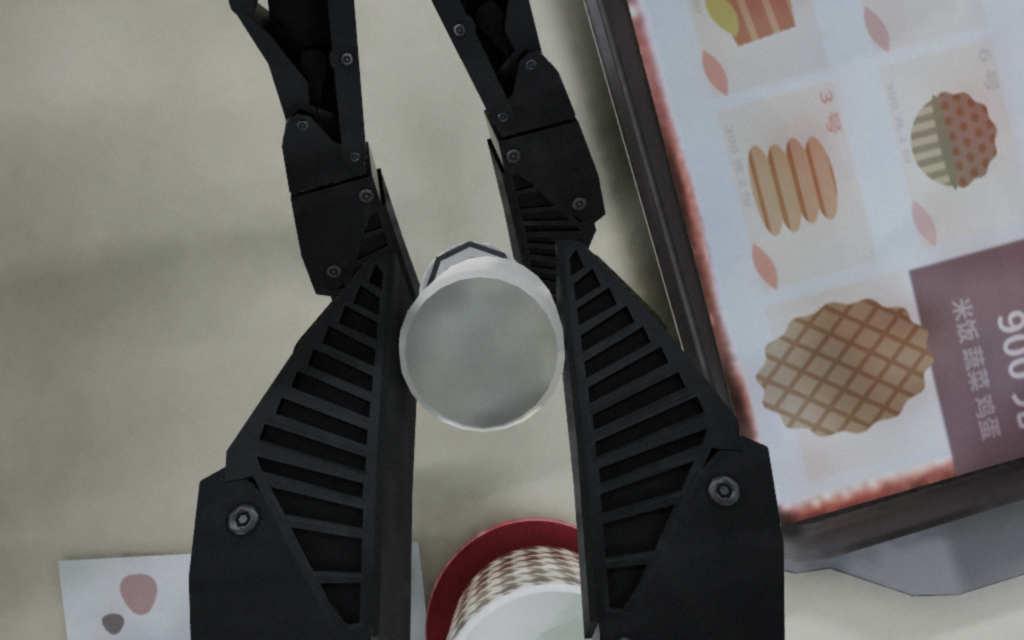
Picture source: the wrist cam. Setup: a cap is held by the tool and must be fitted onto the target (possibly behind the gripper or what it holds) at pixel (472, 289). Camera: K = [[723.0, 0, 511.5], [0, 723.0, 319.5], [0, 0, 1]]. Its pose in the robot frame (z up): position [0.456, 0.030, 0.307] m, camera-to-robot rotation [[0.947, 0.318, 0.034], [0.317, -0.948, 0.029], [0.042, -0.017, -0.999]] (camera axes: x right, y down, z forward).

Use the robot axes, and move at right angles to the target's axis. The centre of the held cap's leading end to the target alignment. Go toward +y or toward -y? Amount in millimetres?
8 mm +y
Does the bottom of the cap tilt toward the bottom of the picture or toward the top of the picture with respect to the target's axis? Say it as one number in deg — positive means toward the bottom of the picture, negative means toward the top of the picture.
-10.9
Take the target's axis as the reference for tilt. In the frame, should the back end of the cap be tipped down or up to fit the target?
up
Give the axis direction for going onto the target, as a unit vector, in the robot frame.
[0.00, 0.00, -1.00]
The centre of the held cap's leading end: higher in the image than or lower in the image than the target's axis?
Lower
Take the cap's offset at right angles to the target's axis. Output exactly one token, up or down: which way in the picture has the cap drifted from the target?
down
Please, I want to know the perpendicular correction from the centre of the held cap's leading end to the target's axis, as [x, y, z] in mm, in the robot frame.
[-6.7, 8.4, 0.0]
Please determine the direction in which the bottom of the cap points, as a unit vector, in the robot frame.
[0.00, 0.20, -0.98]
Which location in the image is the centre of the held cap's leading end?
(488, 327)
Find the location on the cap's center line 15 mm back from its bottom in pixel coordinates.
(484, 341)
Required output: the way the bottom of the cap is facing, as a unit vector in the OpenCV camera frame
[0.02, -0.17, 0.99]
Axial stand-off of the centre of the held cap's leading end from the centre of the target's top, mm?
Unclear when looking along the axis: probably 31 to 51 mm. A side view would help.
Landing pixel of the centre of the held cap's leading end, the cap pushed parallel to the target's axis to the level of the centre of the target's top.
(487, 328)
